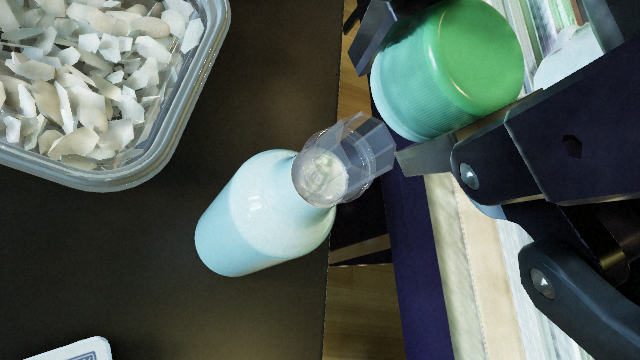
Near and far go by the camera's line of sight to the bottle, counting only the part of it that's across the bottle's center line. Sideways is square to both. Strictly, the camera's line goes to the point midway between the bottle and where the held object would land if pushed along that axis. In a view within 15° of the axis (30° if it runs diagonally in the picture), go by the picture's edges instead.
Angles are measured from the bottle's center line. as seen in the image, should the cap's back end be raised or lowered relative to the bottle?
it should be raised.
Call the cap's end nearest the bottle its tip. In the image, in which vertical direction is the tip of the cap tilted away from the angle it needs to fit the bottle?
Up
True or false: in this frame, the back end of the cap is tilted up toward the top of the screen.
False
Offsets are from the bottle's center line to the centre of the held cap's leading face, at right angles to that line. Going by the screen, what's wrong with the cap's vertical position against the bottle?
It's high
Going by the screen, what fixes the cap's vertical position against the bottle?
Bring it lower
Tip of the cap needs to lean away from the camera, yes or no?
No
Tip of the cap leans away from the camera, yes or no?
Yes
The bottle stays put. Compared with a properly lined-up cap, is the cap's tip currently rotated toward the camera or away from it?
The tip is rotated 6.1° away from the camera.
